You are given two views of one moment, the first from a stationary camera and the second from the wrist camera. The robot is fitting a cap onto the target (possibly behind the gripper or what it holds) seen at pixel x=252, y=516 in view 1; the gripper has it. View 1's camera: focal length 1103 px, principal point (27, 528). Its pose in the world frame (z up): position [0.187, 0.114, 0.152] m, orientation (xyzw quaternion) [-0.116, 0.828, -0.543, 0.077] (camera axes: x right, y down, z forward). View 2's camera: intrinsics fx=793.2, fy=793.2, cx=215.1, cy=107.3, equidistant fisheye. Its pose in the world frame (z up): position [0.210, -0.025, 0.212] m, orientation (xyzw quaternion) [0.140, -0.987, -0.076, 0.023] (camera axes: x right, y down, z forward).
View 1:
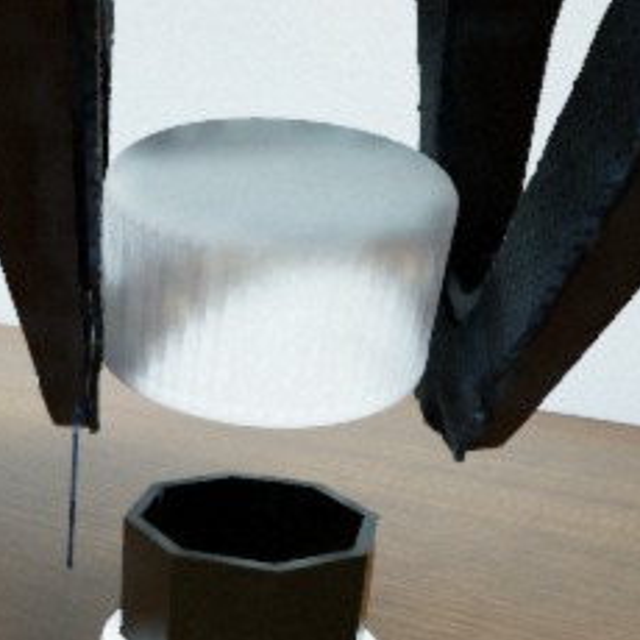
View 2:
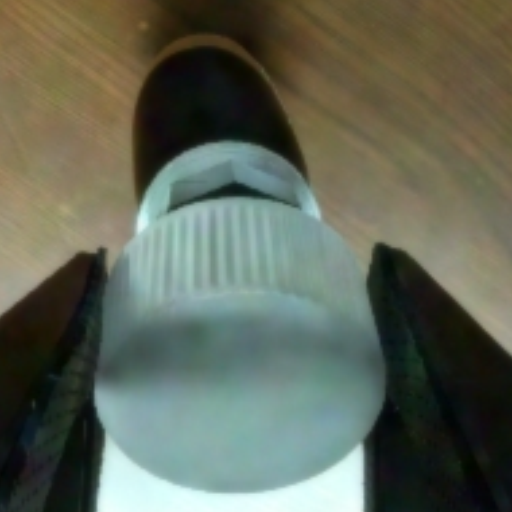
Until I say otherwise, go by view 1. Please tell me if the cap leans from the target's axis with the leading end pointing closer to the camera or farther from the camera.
farther
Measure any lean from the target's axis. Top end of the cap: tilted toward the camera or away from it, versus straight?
Toward
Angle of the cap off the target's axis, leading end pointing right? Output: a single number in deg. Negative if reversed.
-3
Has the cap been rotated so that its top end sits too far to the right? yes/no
yes
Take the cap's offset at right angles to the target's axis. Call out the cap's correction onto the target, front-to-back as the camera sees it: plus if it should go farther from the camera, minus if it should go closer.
-1.4 mm
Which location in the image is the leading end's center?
(255, 341)
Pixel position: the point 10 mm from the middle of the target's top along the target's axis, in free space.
(260, 419)
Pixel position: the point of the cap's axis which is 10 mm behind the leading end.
(269, 240)
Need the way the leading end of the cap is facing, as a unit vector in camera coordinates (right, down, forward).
[0.00, 0.79, 0.62]
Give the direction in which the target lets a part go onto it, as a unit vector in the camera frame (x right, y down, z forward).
[0.00, 0.92, 0.40]
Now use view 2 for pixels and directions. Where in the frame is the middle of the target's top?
(234, 270)
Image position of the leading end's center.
(235, 309)
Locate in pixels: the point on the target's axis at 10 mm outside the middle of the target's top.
(238, 298)
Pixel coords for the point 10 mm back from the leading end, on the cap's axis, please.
(239, 367)
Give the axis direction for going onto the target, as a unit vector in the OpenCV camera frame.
[-0.02, -0.16, 0.99]
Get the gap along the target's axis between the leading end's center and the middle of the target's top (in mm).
17.2
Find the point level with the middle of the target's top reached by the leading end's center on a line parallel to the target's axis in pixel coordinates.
(229, 259)
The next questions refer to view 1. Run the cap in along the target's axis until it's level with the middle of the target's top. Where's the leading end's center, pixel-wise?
(242, 510)
